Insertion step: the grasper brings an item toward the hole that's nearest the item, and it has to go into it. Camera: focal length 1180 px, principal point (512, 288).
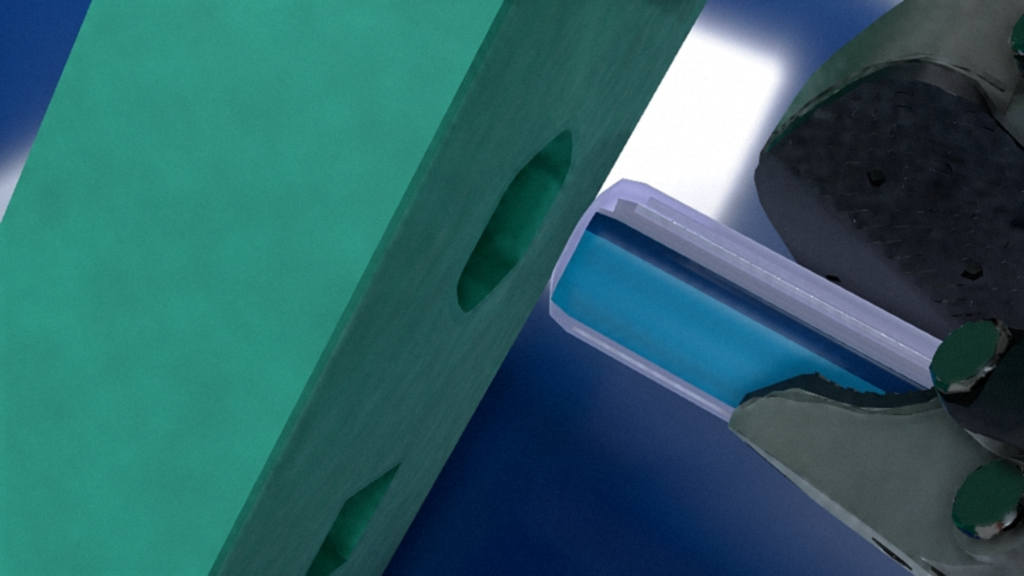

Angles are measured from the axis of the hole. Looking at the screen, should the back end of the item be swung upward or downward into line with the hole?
downward
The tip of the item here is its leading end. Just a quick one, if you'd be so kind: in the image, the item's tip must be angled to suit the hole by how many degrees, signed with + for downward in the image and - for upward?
-3°
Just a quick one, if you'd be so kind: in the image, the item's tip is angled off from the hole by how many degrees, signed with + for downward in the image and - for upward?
+3°
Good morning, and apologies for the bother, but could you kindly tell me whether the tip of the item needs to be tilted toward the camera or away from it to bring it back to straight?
Away
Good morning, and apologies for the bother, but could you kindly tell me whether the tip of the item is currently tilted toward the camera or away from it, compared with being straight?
Toward
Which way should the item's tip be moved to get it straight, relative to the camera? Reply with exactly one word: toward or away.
away
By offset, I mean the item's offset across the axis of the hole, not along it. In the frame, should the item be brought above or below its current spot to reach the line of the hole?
Below
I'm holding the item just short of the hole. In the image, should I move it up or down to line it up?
down
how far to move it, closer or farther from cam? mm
closer, 3.8 mm
